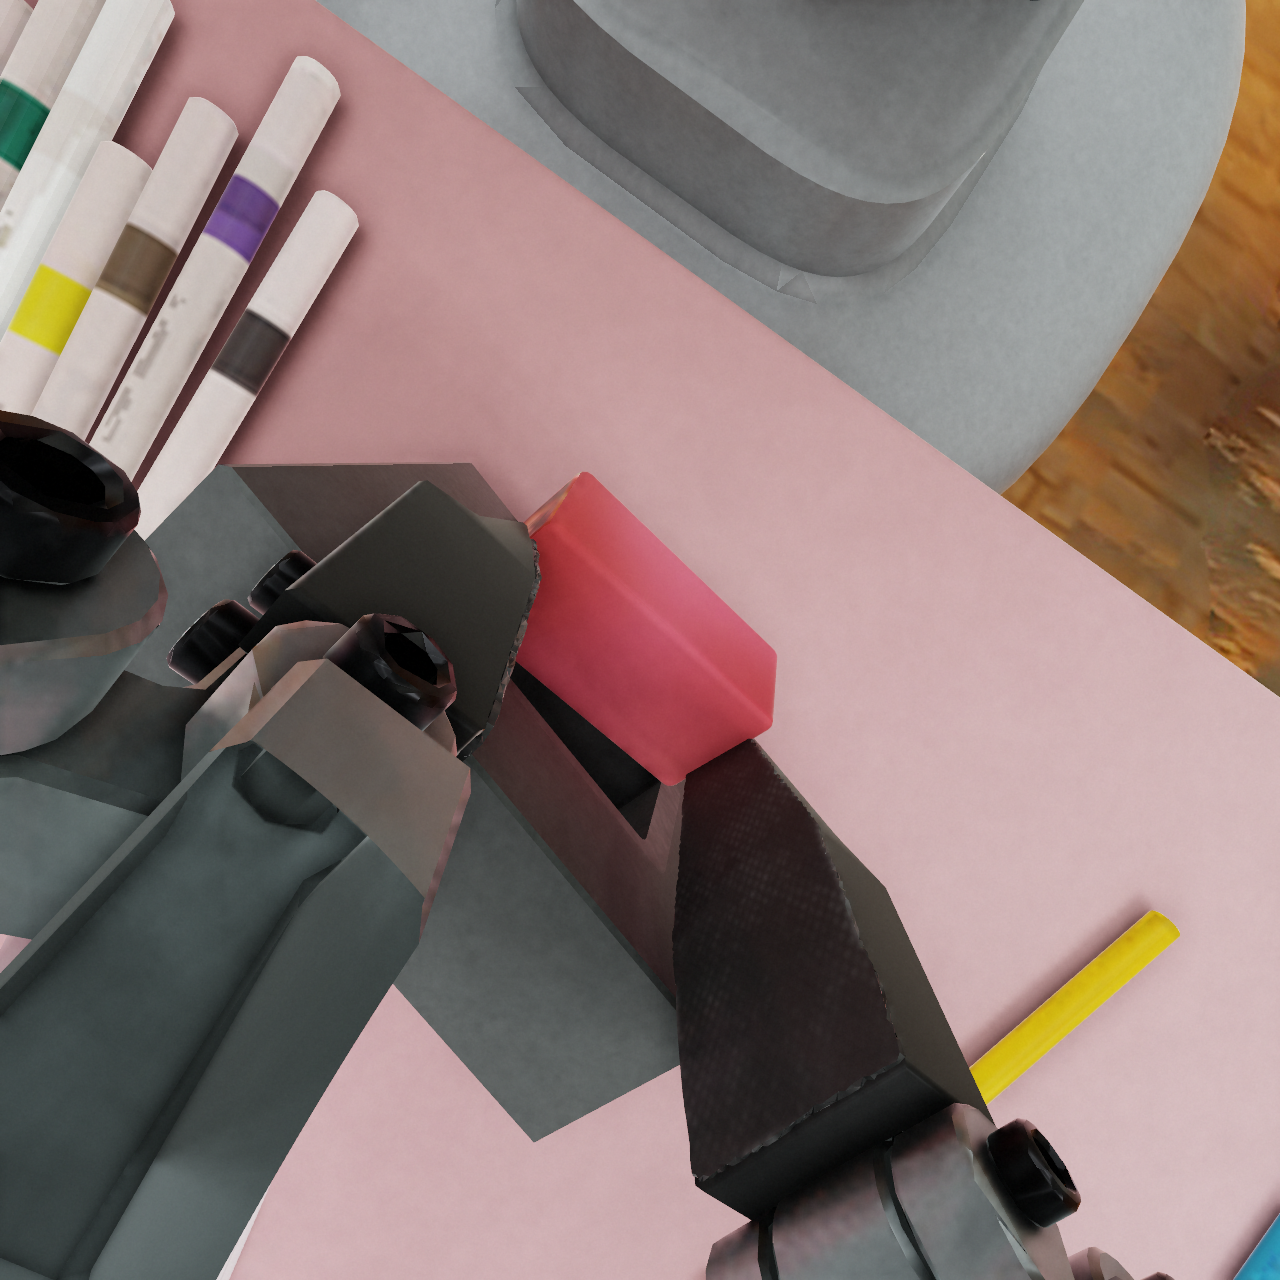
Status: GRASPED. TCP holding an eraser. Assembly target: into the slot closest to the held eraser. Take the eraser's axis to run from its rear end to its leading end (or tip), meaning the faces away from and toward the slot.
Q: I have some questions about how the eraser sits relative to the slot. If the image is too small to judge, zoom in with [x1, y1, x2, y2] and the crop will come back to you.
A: [320, 520, 780, 980]
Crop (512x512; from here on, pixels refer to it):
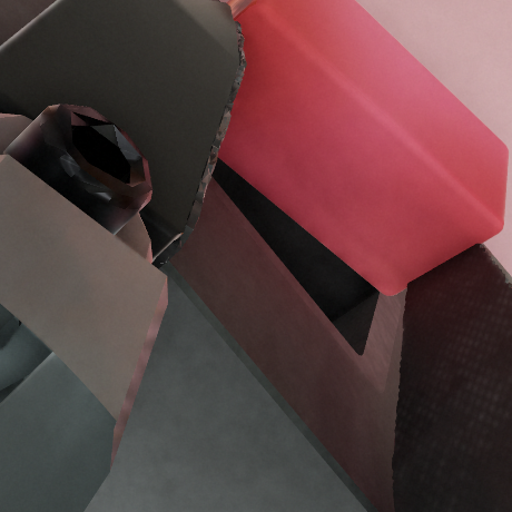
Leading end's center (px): [289, 167]
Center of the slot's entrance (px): [266, 188]
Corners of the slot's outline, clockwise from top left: [121, 65], [185, 41], [381, 286], [361, 359]
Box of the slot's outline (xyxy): [121, 41, 381, 359]
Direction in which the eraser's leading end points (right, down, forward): [-0.67, 0.50, 0.54]
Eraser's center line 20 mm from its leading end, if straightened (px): [412, 75]
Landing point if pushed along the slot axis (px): [264, 186]
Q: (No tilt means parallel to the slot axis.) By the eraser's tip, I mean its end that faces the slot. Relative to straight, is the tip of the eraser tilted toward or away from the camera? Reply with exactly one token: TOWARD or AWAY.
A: AWAY
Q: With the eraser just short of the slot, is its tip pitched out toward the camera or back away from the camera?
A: Back away from the camera
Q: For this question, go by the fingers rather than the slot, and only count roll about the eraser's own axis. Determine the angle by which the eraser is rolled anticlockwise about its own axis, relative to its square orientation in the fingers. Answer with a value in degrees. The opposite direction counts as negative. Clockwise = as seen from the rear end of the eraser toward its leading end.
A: 0
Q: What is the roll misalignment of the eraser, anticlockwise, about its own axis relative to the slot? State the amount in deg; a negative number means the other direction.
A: 15
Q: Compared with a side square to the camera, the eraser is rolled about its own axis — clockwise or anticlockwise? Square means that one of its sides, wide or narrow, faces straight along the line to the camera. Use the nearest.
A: Anticlockwise
